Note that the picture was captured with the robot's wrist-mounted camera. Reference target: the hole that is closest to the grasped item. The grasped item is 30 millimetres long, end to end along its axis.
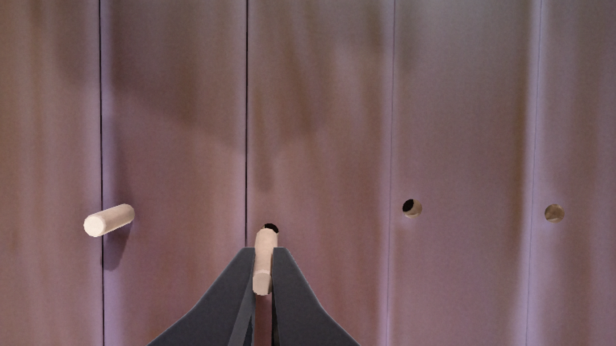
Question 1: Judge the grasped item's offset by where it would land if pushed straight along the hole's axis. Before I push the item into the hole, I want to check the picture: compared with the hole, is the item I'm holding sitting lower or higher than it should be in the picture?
higher

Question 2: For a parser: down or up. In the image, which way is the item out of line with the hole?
up

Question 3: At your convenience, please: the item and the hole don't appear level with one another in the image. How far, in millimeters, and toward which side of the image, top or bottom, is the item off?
Toward the top, 0.7 mm

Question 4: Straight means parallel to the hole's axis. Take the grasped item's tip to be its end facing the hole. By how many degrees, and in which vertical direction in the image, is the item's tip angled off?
6° up

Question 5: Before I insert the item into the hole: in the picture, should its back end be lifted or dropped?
Lifted

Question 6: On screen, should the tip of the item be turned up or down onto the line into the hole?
down

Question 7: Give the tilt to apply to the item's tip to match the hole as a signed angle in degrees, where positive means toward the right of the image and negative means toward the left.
+4°

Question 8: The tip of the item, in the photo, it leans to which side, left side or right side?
left
